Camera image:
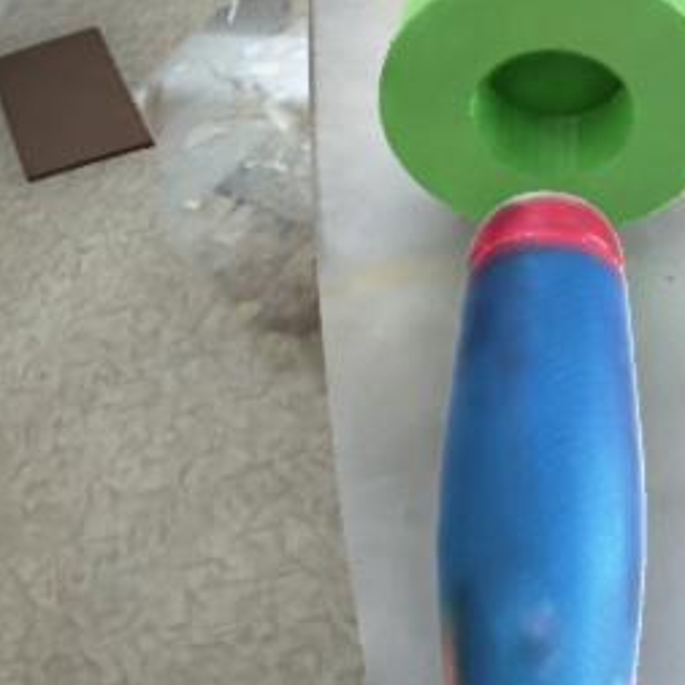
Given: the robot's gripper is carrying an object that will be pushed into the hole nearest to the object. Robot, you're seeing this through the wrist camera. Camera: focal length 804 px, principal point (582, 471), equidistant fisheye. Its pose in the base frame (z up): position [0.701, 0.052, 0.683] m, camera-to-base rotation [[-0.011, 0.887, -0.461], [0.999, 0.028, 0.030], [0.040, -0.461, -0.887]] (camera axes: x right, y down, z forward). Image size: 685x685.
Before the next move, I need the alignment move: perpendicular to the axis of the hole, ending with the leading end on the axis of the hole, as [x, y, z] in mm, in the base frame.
[0.0, -0.2, 1.7]
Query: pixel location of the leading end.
(546, 228)
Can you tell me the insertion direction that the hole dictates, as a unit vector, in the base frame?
[-1.00, 0.00, 0.00]
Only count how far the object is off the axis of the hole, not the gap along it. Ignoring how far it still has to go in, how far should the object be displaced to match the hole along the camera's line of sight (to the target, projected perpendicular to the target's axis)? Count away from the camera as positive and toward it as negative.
-1.7 mm
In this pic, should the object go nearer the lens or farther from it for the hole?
Nearer
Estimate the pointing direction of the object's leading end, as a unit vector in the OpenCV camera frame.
[0.00, -0.92, 0.40]
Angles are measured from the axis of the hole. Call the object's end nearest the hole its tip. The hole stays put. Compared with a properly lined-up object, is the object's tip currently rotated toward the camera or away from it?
The tip is rotated 4° toward the camera.
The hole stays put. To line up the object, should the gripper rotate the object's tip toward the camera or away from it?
Rotate the tip 4° away from the camera.
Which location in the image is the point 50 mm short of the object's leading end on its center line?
(540, 500)
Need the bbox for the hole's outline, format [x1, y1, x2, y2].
[469, 49, 634, 176]
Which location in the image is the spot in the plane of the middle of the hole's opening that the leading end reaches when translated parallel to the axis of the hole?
(552, 123)
